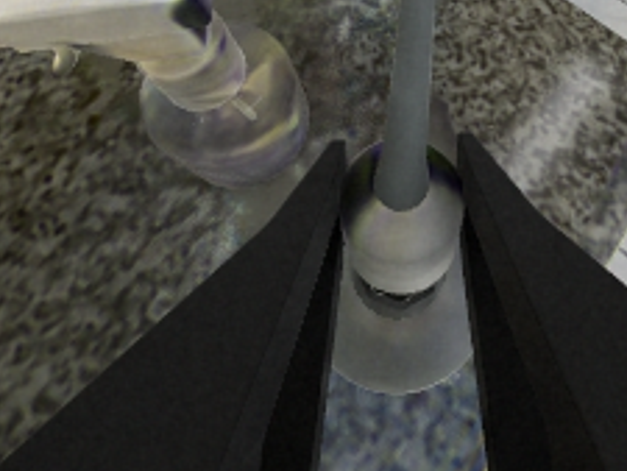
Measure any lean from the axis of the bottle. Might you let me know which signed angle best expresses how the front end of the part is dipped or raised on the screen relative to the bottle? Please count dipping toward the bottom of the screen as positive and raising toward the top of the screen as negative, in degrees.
+14°

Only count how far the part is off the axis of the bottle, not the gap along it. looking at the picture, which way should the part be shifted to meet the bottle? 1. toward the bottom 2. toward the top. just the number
1

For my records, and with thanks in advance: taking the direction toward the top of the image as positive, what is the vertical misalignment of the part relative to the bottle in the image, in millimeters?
+5.0 mm
